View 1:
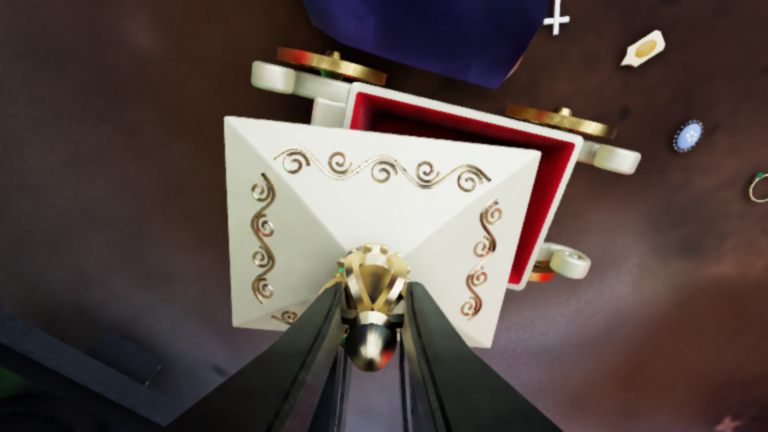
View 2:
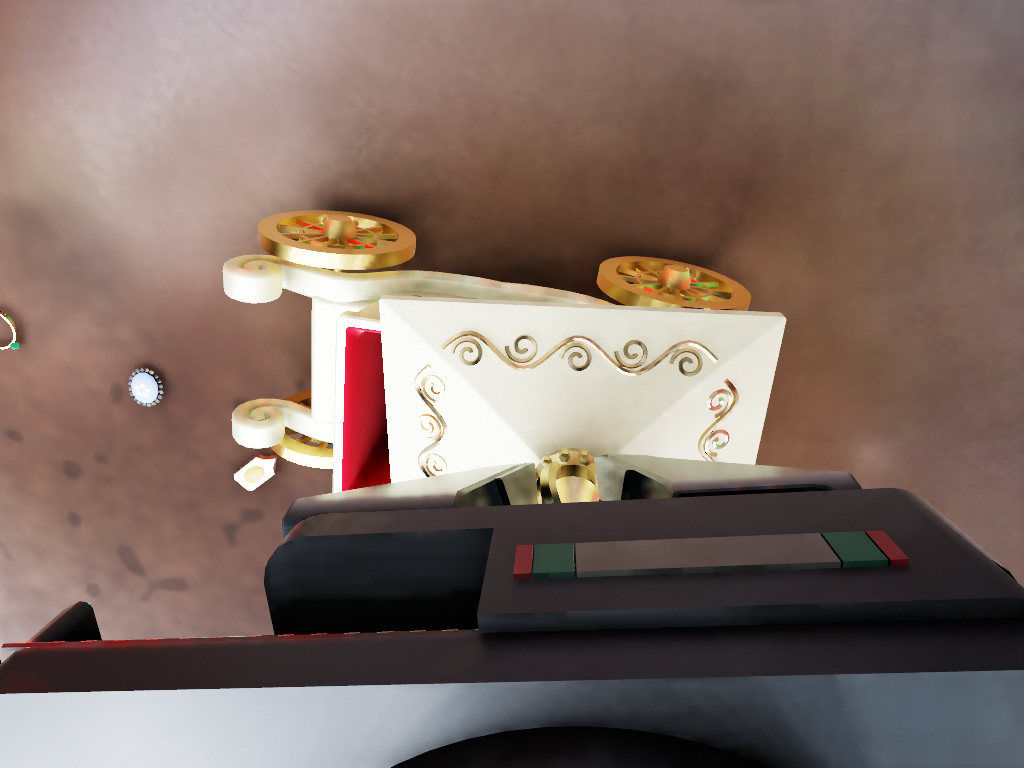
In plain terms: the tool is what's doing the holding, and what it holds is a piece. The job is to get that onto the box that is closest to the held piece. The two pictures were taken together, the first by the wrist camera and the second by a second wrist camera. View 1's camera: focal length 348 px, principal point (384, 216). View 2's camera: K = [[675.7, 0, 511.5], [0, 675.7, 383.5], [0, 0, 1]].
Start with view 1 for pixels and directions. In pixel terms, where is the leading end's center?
(374, 243)

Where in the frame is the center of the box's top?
(445, 197)

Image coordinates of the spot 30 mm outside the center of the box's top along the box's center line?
(461, 223)

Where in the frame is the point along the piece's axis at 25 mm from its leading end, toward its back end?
(372, 279)

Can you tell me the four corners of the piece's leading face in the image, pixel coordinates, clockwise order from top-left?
(228, 115), (537, 150), (487, 342), (236, 321)

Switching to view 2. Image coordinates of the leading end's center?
(570, 437)

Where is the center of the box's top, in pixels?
(479, 438)

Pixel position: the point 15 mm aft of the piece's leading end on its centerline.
(570, 467)

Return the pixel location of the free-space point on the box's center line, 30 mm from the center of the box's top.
(468, 497)

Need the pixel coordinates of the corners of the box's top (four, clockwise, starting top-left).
(336, 313), (649, 360), (601, 545), (331, 506)

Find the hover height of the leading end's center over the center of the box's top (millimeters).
20.0

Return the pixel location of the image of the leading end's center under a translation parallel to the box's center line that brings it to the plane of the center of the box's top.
(568, 401)

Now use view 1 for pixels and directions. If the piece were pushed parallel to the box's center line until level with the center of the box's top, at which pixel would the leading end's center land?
(375, 223)

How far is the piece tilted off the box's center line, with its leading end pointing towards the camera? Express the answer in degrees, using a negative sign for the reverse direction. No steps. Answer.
+1

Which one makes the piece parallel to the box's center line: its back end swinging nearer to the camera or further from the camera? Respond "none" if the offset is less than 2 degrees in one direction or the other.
none

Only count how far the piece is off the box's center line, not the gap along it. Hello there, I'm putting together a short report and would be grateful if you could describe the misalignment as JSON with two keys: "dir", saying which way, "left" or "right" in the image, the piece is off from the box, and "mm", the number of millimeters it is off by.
{"dir": "left", "mm": 29.6}

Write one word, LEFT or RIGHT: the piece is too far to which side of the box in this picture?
LEFT

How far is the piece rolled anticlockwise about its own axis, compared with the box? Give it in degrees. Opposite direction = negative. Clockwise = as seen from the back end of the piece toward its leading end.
+7

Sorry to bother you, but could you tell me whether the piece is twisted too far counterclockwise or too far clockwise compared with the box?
Counterclockwise

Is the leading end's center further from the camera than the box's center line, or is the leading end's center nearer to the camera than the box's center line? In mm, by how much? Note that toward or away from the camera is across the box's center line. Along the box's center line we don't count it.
4.4 mm further

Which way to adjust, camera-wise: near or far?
Near.

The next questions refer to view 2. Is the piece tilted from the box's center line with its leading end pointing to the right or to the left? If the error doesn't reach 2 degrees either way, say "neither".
neither
